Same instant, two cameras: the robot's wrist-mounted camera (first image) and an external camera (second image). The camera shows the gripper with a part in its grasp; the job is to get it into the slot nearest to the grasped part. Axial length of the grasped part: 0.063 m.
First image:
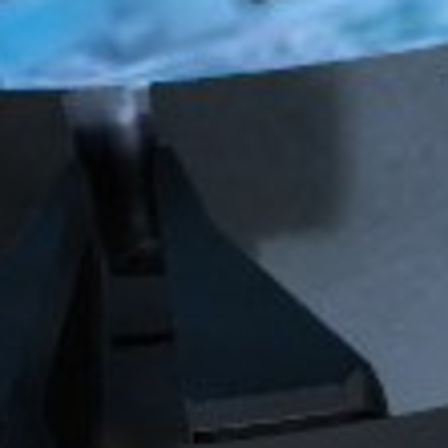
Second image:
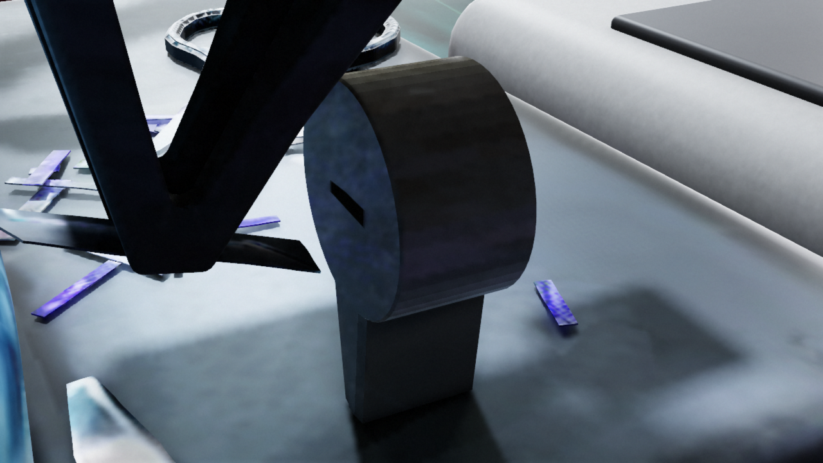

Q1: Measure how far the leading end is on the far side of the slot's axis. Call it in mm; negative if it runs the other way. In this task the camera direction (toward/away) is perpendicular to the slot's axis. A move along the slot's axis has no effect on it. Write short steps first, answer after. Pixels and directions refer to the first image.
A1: The first image: leading end at (144, 275), slot at (154, 338)
The second image: leading end at (310, 255), slot at (346, 201)
Let g be the gap along the axis, d the offset away from the first image's camera, and s the offset to the right in the first image
s ≈ 0.2 mm
In the first image it looks 13.4 mm out along the axis: 0.73 g + 0.68 d = 13.4
In the second image it looks 9.4 mm across the axis (down is positive): 0.92 d - 0.39 s = 9.4
Solving: g = 8.8 mm, d = 10.3 mm
Answer: 10.3
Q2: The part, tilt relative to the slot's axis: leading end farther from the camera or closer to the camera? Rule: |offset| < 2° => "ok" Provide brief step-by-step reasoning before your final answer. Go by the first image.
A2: If it were straight, the part would be seen about 51° from end-on
It's seen about 32° from end-on
Its back end leans 51 - 32 = 19° closer to the camera, so its leading end points farther from the camera
Answer: Farther
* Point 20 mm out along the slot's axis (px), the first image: (141, 263)
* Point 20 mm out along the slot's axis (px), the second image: (252, 221)
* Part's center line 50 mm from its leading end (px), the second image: (56, 229)
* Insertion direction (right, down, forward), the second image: [0.90, -0.21, 0.39]
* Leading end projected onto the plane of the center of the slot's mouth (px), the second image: (349, 246)
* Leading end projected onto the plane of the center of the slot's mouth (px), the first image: (149, 306)
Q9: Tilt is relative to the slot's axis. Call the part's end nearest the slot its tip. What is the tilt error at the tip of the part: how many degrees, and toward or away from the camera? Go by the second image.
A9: 9° away from the camera
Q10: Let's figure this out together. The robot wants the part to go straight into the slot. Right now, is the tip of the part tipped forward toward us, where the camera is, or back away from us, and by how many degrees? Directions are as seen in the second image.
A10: Back away from us, 9 degrees.
